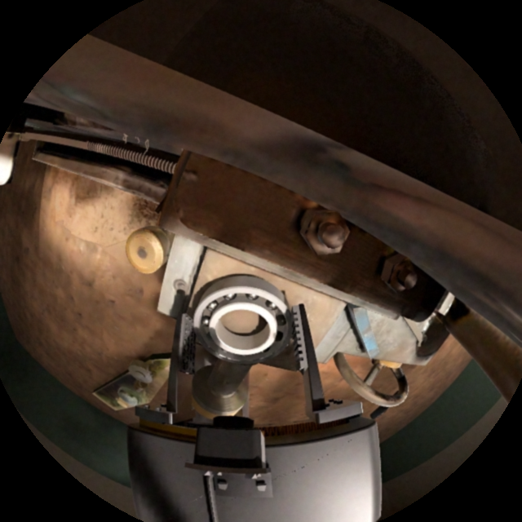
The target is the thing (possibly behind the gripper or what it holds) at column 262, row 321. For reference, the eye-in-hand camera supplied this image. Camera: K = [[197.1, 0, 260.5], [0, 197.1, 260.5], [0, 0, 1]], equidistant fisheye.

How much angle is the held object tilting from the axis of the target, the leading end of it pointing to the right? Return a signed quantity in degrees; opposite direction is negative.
0.3
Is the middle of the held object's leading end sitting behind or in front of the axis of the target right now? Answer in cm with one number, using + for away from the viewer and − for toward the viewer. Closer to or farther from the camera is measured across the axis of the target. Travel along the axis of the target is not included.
-0.70
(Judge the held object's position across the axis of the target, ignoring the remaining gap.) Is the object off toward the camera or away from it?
toward
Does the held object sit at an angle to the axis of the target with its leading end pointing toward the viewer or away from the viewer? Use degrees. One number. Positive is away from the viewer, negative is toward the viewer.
-1.2
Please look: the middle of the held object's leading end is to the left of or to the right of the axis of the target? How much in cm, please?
Left, 1.46 cm
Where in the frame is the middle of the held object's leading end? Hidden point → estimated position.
(244, 317)
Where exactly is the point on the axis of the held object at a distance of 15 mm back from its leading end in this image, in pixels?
(243, 330)
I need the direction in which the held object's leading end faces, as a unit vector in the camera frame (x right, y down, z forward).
[-0.03, -0.34, 0.94]
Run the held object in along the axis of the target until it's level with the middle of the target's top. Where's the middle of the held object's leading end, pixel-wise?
(244, 314)
